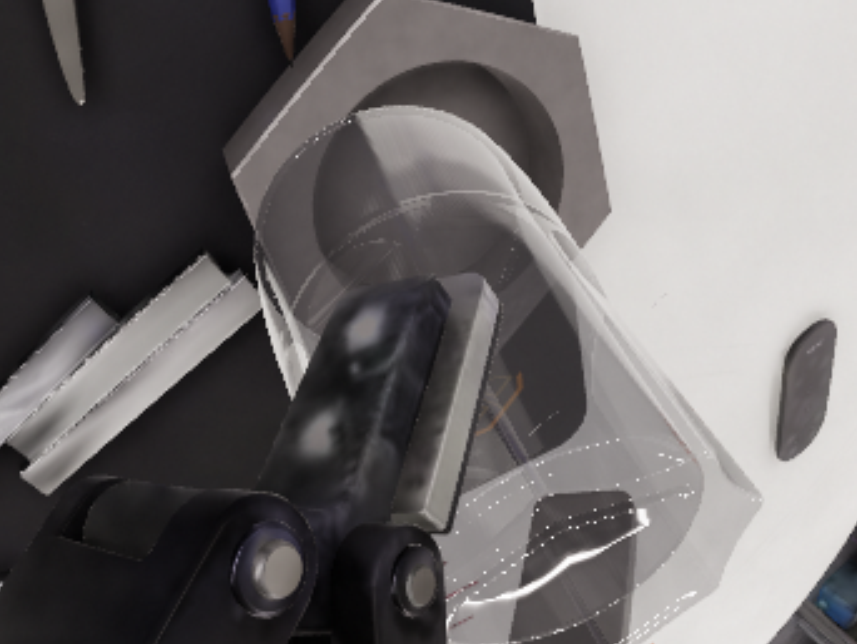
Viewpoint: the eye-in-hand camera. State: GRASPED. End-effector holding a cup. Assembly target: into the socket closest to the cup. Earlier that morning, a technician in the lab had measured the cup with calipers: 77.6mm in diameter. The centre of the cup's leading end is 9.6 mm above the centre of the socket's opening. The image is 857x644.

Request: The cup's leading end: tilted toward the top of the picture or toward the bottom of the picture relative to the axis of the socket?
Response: Up
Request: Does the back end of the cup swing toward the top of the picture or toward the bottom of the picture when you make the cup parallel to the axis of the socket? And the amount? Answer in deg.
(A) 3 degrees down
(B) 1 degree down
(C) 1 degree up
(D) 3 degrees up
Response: D
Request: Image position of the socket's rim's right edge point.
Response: x=563, y=177
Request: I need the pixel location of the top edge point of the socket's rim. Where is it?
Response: x=445, y=61
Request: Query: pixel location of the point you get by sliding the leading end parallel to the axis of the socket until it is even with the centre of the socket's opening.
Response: x=383, y=227
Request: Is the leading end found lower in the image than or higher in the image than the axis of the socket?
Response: Lower
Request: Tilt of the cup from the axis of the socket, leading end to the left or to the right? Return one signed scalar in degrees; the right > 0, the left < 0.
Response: 7
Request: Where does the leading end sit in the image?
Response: x=393, y=239
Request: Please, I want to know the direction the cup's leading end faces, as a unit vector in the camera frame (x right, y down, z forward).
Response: [-0.33, -0.35, 0.88]
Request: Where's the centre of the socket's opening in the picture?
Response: x=447, y=197
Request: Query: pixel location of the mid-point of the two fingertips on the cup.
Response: x=530, y=390
